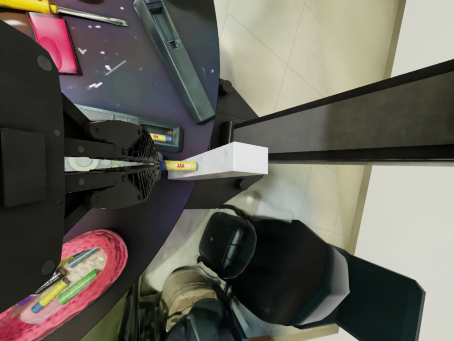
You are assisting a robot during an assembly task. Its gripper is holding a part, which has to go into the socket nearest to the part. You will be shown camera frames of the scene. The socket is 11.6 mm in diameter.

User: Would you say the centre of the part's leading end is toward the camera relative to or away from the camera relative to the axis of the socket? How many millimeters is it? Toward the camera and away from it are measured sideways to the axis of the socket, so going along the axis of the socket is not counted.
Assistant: Can't tell exactly from this view: probably between 2.0 mm toward and 11.0 mm away. A closer look or another angle would help.

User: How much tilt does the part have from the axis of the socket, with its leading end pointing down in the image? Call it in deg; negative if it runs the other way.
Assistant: -4

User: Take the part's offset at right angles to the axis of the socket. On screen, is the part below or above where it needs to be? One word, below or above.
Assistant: below

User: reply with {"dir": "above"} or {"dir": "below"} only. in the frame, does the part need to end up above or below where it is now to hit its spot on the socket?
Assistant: {"dir": "above"}

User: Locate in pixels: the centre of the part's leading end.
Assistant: [196, 166]

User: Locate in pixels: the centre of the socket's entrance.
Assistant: [200, 161]

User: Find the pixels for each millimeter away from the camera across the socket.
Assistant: 0.4

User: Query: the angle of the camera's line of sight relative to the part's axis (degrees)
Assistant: 77 degrees

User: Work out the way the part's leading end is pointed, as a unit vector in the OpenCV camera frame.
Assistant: [0.93, 0.02, 0.38]

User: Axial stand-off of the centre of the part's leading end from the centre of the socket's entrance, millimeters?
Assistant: 2.1 mm

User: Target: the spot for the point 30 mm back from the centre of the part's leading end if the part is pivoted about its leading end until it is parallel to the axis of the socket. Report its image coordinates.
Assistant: [169, 163]

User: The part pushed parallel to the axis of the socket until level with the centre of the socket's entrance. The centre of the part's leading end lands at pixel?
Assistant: [198, 166]
